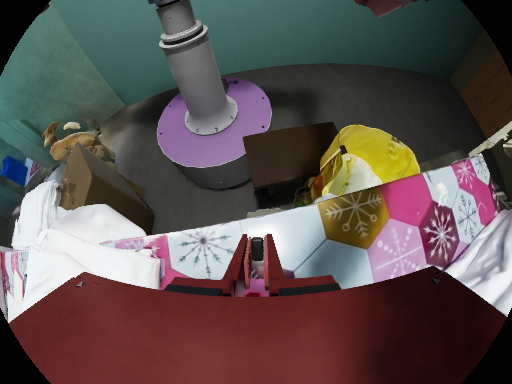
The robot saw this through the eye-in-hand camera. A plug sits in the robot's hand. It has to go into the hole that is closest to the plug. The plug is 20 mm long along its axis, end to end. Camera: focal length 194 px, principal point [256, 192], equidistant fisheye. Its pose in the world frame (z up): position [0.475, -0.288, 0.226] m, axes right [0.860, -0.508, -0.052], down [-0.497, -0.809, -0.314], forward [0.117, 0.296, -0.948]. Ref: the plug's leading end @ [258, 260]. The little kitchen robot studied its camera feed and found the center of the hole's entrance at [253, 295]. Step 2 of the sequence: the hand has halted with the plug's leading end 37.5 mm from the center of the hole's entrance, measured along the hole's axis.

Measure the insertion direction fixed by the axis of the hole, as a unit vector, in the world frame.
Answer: [-0.45, -0.80, -0.41]

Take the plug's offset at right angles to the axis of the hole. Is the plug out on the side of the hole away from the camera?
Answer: No

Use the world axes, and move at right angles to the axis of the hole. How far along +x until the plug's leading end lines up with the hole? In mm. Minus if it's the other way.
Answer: -3.8

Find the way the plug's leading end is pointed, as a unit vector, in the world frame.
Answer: [-0.45, -0.79, -0.42]

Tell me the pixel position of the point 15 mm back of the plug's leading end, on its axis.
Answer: [257, 243]

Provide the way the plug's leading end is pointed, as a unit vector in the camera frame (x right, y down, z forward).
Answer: [0.04, 0.99, 0.11]

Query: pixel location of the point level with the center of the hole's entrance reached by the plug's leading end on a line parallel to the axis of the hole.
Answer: [259, 297]

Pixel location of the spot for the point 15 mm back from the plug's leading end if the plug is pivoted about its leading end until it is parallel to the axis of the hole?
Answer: [257, 243]
